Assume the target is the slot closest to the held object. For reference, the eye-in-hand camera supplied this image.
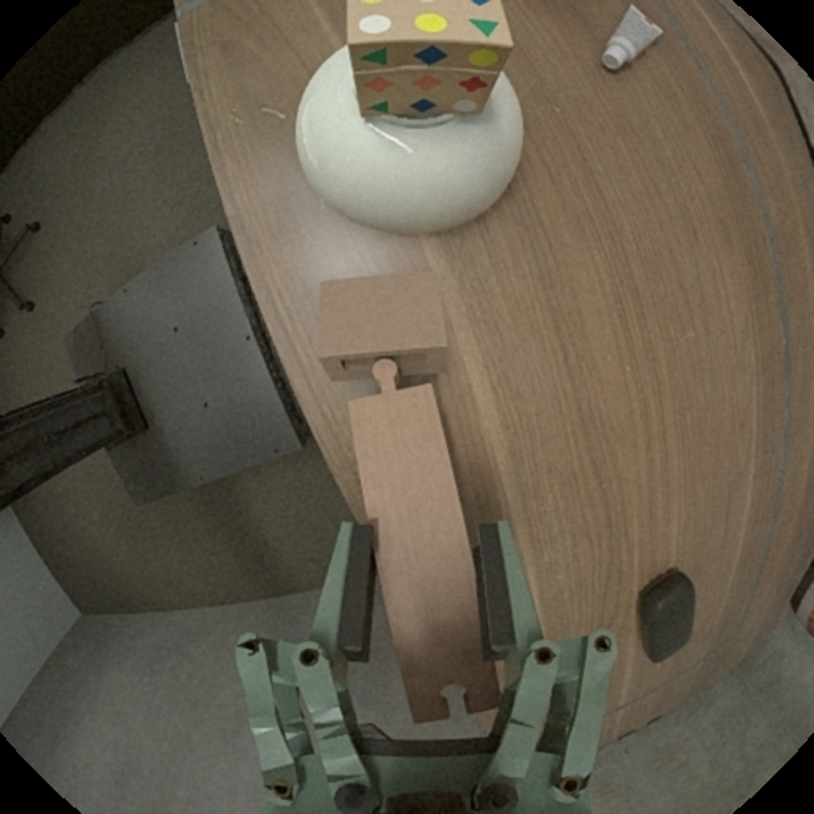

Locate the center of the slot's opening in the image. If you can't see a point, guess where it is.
x=384, y=362
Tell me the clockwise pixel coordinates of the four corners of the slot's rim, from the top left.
x=340, y=360, x=427, y=352, x=426, y=364, x=344, y=371
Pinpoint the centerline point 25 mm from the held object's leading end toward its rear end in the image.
x=393, y=412
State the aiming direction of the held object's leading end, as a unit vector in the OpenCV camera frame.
[-0.20, -0.92, 0.33]
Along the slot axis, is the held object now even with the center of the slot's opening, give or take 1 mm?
Yes
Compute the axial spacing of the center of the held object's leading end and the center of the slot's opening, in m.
0.001
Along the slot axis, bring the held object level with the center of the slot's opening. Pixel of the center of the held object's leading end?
x=383, y=361
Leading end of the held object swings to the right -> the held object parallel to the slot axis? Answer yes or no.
Yes
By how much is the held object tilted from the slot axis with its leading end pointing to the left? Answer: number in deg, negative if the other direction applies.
7
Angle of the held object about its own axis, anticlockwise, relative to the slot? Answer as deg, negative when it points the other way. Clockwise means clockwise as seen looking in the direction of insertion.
3
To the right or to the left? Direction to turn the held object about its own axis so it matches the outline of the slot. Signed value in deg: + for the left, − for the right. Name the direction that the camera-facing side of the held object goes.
-3
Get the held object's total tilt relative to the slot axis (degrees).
7
